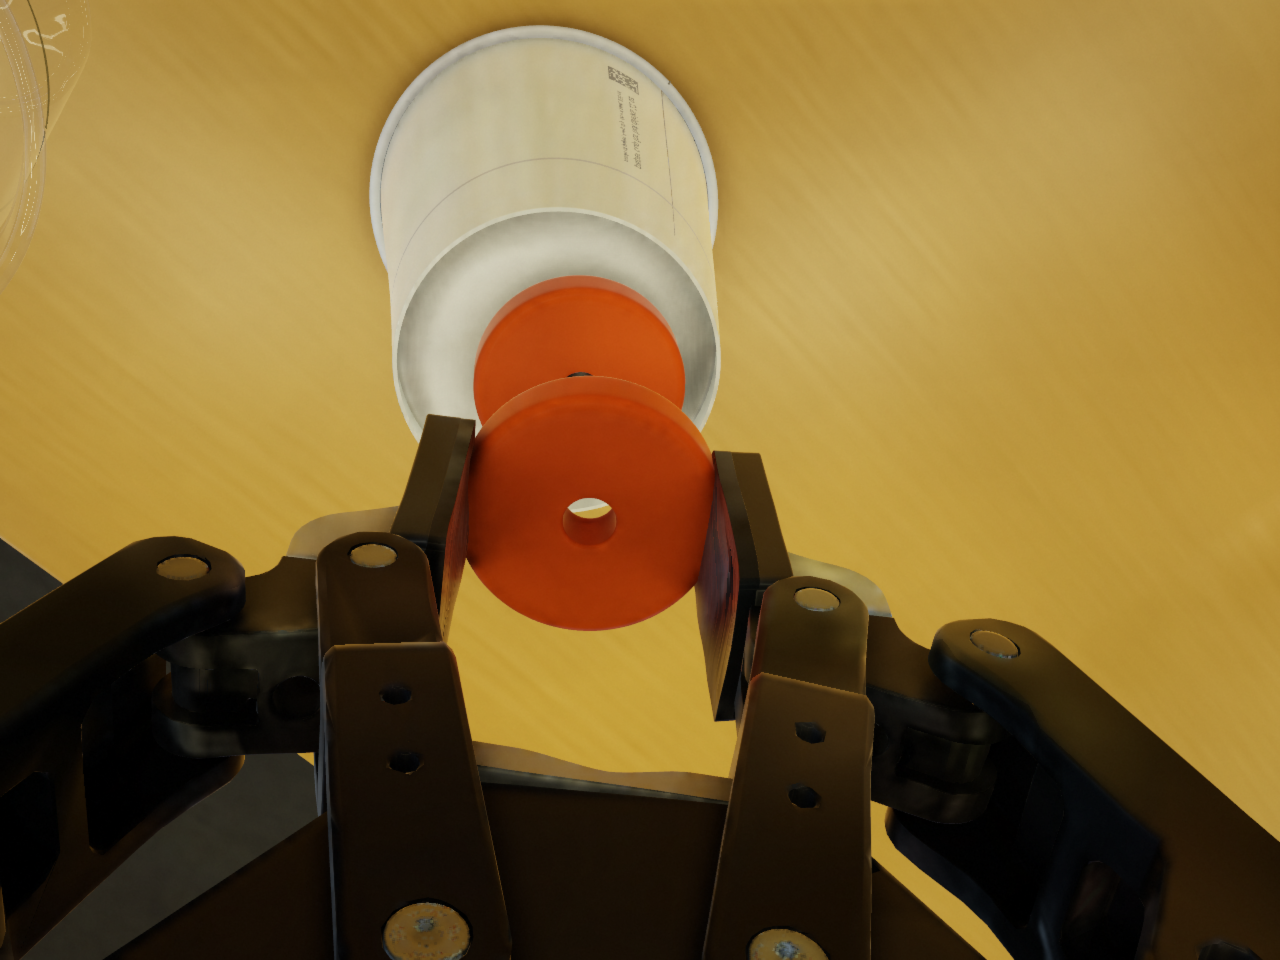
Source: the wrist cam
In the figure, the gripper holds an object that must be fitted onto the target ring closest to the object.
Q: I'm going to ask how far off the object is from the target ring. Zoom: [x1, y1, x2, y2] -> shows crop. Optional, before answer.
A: [230, 90, 820, 680]
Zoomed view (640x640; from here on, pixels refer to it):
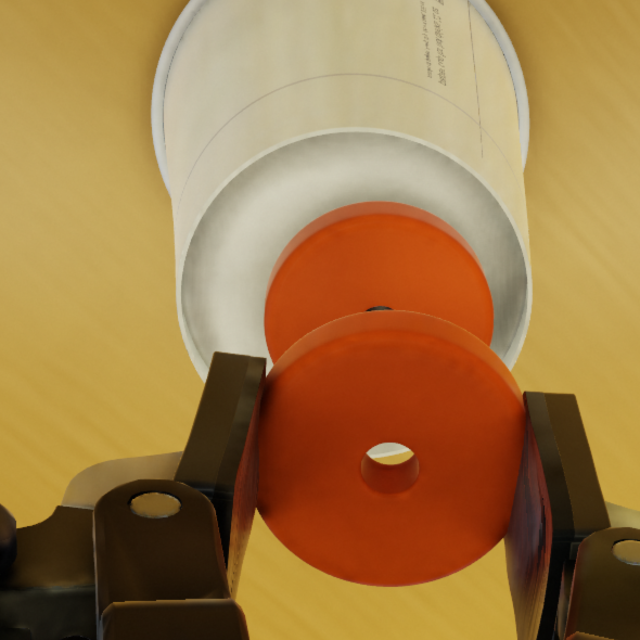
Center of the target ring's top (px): [380, 328]
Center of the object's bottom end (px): [390, 435]
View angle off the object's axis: 27°
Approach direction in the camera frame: [-0.09, -0.46, 0.89]
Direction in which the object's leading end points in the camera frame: [-0.03, -0.45, 0.89]
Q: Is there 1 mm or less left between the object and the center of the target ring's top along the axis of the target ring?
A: No
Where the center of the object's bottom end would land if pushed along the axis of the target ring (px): [377, 317]
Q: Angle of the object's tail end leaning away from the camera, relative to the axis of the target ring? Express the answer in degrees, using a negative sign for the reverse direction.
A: -1
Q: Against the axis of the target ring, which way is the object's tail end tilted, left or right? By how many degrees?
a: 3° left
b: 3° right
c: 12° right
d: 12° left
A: a
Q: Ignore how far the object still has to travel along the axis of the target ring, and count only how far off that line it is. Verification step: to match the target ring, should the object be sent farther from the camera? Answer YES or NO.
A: YES
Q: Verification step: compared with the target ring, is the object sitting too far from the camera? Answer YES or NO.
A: NO
